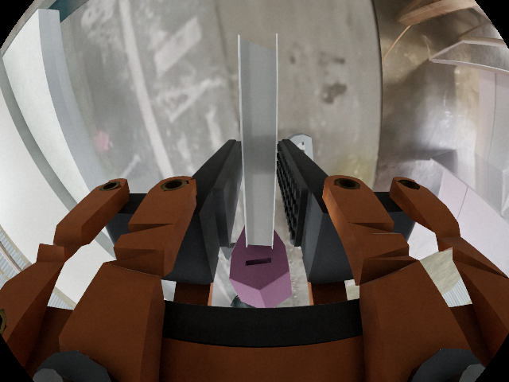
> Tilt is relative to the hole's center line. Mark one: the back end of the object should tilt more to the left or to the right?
left
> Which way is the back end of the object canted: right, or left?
It's canted right.
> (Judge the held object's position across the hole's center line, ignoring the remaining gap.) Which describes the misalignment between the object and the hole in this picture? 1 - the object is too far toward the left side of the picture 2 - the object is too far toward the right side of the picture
2
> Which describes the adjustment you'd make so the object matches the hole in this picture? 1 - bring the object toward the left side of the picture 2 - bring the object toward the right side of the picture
1
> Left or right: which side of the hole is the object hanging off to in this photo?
right
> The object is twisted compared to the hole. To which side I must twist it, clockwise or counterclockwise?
Counterclockwise
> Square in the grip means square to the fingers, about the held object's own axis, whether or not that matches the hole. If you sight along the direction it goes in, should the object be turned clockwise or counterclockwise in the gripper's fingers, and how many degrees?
Counterclockwise, 5 degrees
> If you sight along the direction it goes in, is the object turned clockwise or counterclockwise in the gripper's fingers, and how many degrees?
Clockwise, 5 degrees
